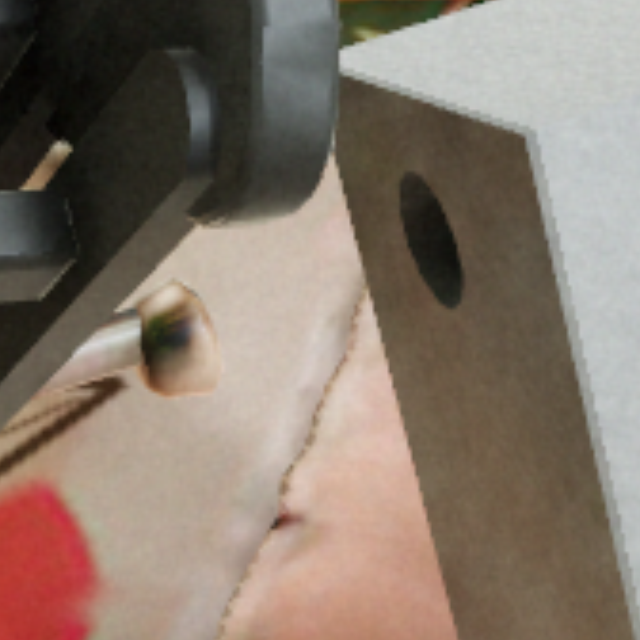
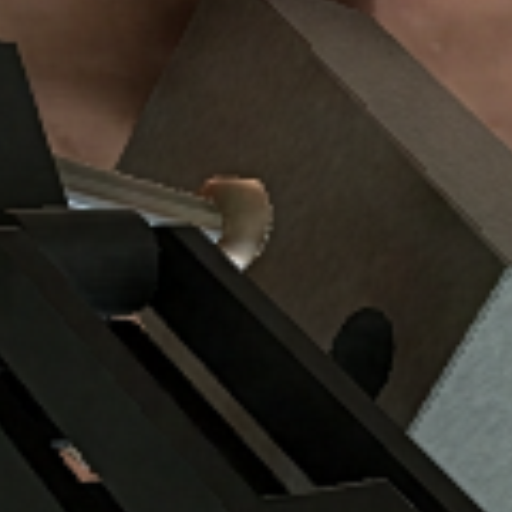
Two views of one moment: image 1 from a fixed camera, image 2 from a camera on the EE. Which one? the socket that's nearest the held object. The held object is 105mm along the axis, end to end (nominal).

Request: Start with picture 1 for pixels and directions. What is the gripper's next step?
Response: Shift the held object 0.7 mm up in the image and 8.9 mm closer to the camera. Then push it straight in.
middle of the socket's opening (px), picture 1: [430, 240]
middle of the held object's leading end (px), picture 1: [205, 331]
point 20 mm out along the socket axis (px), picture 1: [180, 329]
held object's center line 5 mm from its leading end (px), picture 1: [143, 350]
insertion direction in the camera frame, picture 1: [0.89, -0.35, 0.29]
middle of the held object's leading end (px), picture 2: [249, 229]
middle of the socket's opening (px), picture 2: [359, 359]
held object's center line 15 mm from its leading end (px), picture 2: [113, 190]
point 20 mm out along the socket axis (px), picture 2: [189, 311]
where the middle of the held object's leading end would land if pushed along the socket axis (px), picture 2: [385, 273]
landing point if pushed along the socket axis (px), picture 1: [399, 261]
